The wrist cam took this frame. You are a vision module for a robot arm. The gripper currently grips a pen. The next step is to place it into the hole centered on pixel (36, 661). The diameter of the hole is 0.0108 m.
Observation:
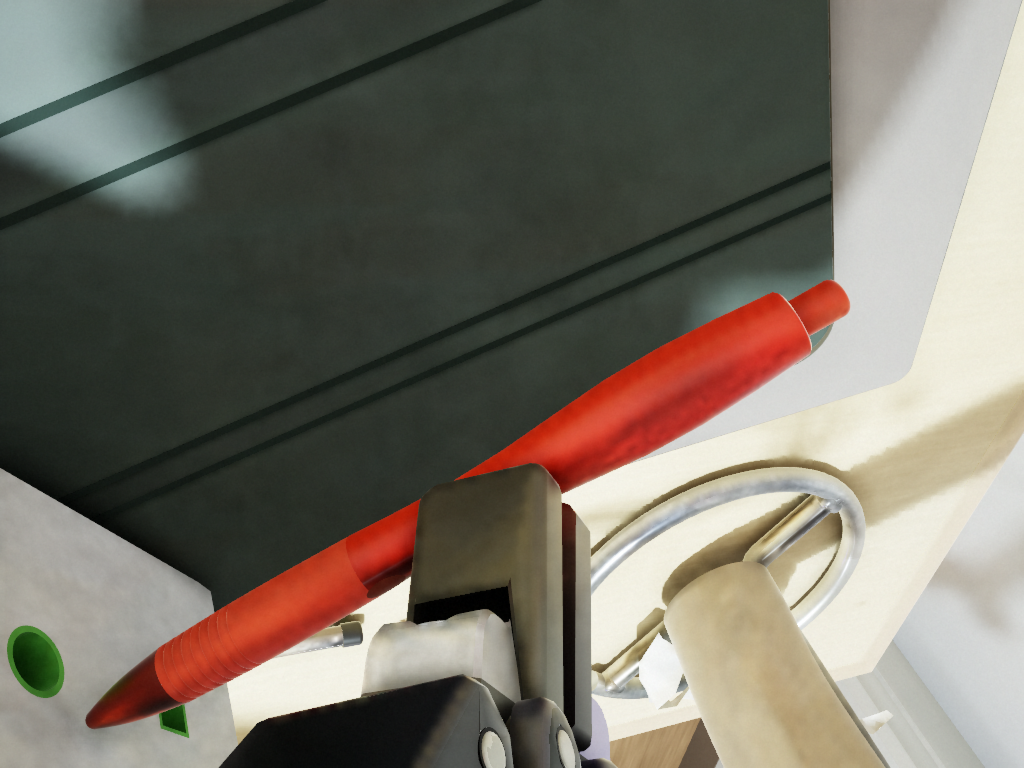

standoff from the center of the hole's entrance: 2.9 mm
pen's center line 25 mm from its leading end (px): (210, 653)
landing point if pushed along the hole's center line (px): (76, 729)
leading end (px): (90, 721)

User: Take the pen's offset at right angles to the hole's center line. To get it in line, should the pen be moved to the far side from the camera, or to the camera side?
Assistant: To the camera side, 1.4 mm.

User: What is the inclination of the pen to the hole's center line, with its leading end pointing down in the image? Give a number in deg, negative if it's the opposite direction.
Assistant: 1

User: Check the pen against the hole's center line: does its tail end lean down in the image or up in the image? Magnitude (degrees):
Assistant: 1 degree up
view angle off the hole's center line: 56 degrees
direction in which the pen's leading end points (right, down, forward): [-0.86, 0.50, 0.10]

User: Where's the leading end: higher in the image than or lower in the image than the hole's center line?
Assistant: lower

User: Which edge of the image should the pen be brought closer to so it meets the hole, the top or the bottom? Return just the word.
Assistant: top

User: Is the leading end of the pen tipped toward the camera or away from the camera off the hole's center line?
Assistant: away

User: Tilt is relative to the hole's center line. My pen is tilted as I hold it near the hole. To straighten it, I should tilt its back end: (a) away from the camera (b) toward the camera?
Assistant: a
